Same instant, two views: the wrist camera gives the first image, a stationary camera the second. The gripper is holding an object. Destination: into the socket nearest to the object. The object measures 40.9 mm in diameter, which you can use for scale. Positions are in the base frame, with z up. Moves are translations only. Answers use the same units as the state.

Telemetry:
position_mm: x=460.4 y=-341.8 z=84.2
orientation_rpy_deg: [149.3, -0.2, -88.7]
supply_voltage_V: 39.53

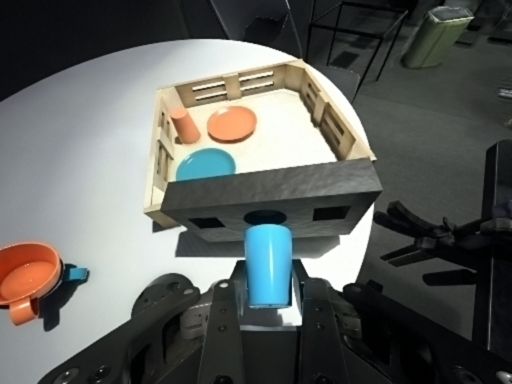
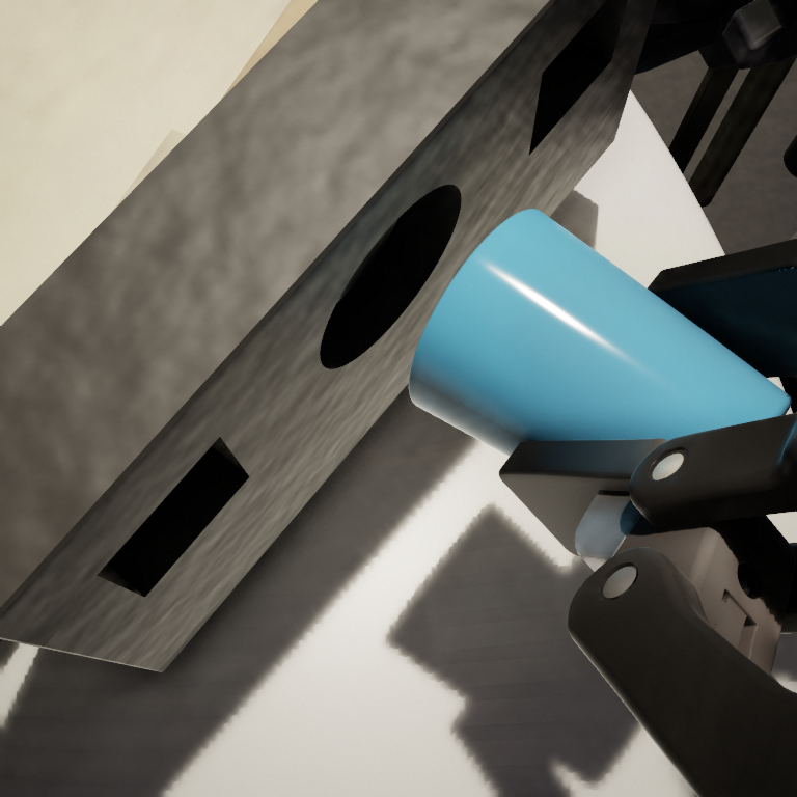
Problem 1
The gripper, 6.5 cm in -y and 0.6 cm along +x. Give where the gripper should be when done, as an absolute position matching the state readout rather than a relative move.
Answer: x=466.4 y=-406.8 z=84.2

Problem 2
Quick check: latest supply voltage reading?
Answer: 39.53 V
